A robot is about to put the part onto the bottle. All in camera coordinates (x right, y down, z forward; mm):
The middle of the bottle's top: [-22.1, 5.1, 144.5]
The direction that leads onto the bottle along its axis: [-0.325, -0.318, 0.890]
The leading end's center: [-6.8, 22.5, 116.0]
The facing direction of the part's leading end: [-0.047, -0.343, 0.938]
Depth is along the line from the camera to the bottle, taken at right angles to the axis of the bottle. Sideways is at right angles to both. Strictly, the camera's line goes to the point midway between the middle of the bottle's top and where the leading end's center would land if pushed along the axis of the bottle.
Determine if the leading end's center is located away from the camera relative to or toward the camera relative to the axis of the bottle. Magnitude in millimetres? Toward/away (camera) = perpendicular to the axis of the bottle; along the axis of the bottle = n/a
7.7 mm away
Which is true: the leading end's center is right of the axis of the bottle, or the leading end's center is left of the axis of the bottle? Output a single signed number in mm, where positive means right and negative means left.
0.8
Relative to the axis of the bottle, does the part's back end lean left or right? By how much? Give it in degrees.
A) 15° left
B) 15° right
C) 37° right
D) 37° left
A
